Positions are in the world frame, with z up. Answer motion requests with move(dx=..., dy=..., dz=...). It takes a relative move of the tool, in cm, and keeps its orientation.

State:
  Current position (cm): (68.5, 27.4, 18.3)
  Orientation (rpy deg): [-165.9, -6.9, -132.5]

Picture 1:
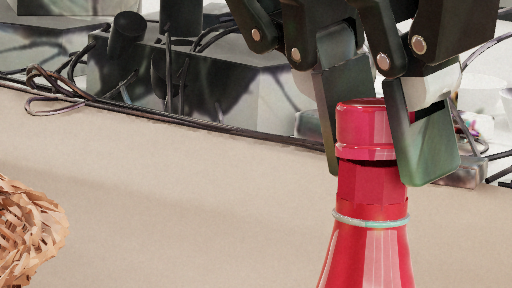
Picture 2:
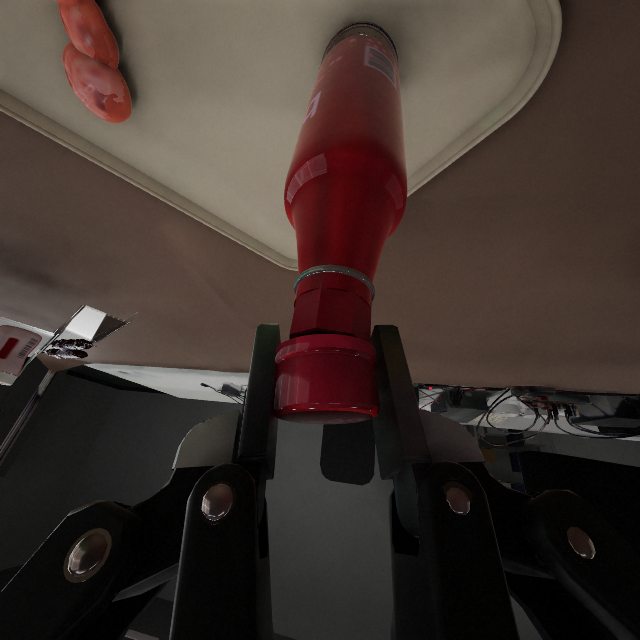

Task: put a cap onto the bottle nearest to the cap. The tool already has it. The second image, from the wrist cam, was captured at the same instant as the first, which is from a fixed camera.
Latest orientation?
[-165.9, -6.9, -132.5]
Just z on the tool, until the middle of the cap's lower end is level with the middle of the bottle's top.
move(dx=0.0, dy=0.0, dz=-0.2)
